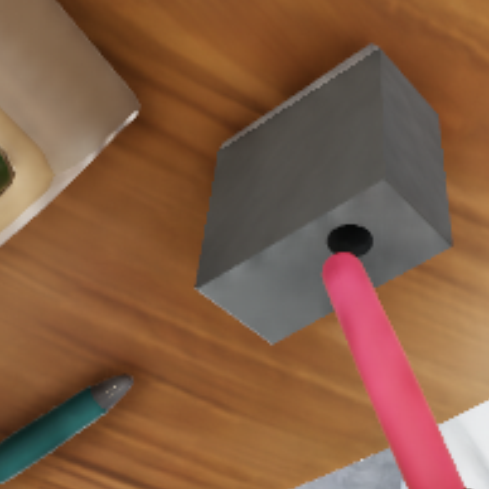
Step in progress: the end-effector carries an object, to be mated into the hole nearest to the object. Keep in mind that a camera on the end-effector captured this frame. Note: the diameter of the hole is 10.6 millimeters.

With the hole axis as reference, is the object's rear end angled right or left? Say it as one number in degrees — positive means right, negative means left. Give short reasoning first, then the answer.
Leading end at (338, 263)
50 mm back along its center line: (415, 440)
If it were straight, that would be at (335, 458)
The difference has a component of 80.8 px right
At about 5.58 px/mm, that's 80.8 / 5.58 = 14.5 mm
Its rear end leans asin(14.5 / 50) = 17° that way, so its leading end points left
Final answer: 17
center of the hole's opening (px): (350, 241)
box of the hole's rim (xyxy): [326, 224, 373, 257]
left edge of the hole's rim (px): (326, 241)
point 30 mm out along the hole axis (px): (349, 341)
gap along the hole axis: 9.1 mm
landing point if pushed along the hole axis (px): (338, 234)
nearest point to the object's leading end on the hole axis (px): (349, 269)
